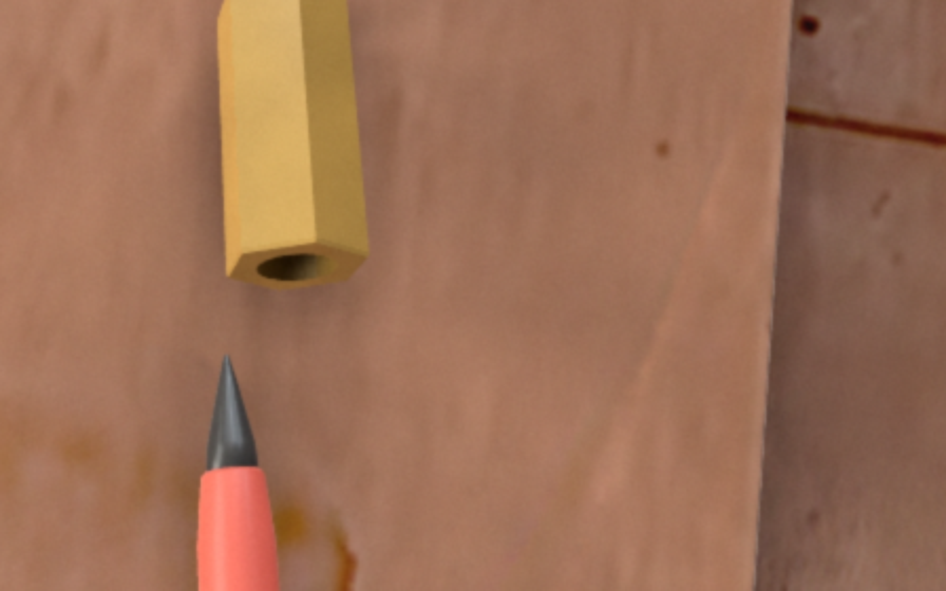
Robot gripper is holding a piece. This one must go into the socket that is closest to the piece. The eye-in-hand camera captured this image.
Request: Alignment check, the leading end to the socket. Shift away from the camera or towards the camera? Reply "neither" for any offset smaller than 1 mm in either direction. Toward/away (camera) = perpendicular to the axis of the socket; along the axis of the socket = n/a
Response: Towards
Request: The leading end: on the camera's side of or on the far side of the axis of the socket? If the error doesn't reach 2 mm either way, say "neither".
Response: Far side
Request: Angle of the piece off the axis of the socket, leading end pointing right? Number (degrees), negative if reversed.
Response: -1
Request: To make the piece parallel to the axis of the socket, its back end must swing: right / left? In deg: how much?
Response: Left, 1°
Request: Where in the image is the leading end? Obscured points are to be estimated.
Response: (226, 355)
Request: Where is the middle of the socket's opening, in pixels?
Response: (296, 267)
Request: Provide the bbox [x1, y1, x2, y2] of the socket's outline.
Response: [256, 253, 337, 280]
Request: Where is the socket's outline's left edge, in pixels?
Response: (256, 269)
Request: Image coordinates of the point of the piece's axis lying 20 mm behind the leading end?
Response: (236, 530)
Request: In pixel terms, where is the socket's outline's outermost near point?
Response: (297, 254)
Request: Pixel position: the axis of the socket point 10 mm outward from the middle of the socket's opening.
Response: (302, 349)
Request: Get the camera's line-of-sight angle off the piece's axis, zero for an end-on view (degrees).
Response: 76°
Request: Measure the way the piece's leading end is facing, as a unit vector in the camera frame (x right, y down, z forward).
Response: [-0.08, -0.92, 0.39]
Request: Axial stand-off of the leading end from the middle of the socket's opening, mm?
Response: 9.4 mm
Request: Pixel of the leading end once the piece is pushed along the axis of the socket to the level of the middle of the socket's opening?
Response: (223, 280)
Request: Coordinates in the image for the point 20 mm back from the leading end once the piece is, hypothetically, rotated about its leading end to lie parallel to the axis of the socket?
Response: (232, 530)
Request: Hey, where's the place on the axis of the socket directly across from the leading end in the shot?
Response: (301, 344)
